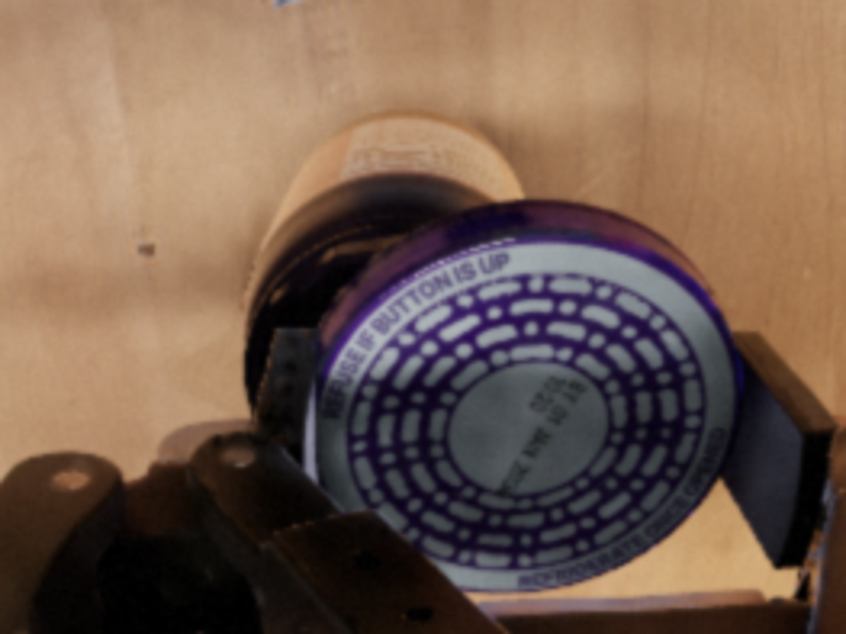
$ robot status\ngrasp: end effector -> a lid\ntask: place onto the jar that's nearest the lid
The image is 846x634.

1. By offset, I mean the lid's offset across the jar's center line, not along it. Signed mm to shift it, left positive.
20.6 mm
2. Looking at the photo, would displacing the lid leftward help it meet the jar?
Yes
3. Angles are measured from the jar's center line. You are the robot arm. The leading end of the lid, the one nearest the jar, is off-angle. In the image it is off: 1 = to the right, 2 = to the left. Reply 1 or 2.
2
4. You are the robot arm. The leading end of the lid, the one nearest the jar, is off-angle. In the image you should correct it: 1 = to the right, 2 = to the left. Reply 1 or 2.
1
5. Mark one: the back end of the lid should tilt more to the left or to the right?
left
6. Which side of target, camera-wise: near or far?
Near.
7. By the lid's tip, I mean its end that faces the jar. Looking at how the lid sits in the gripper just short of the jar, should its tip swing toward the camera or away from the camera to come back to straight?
Its tip should swing 9° away from the camera.
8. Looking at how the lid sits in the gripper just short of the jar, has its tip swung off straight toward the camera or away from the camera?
Its tip has swung 9° toward the camera.
